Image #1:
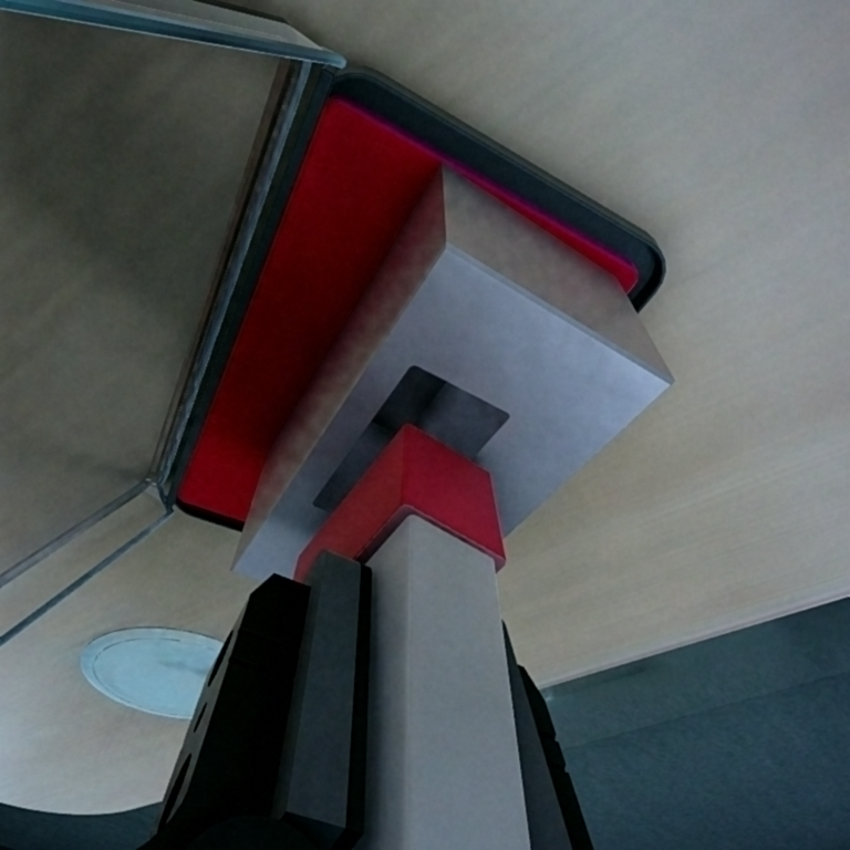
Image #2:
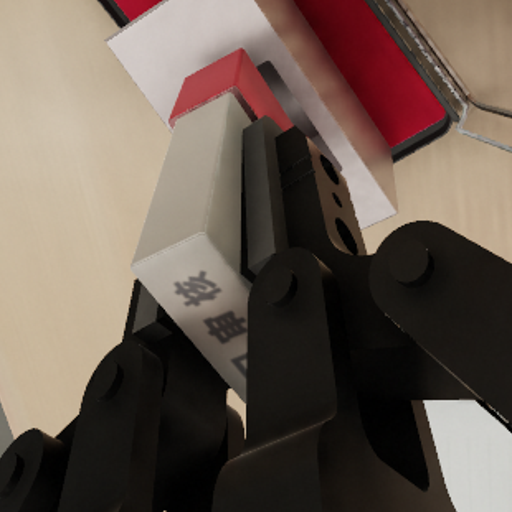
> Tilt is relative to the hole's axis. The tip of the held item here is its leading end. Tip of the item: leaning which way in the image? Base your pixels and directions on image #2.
Left
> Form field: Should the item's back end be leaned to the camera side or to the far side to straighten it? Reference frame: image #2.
The back end should be leaned 1.7° to the camera side.
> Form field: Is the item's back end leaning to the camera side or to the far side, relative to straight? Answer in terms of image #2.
The back end leans 1.7° to the far side.
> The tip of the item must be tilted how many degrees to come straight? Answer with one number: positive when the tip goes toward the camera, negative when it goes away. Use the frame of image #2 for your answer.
-1.7°
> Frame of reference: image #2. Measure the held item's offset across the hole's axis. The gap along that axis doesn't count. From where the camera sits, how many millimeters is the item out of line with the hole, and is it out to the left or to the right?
8.8 mm, to the left
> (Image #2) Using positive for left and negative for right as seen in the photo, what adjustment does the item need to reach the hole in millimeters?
-8.8 mm
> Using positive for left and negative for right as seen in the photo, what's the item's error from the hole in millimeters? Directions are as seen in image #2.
+8.8 mm
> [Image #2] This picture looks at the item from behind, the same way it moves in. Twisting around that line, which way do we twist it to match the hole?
Counterclockwise.
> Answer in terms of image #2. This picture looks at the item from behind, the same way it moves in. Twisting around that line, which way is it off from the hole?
Clockwise.
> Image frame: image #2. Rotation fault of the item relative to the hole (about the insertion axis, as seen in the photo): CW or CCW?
CW
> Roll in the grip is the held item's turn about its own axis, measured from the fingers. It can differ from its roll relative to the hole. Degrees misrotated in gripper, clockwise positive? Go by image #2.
+6.5°
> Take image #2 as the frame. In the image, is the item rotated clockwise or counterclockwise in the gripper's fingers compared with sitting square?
clockwise
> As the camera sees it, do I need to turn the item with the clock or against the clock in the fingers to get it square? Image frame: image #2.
against
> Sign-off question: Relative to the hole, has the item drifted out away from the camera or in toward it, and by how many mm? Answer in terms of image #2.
In toward the camera, 3.4 mm
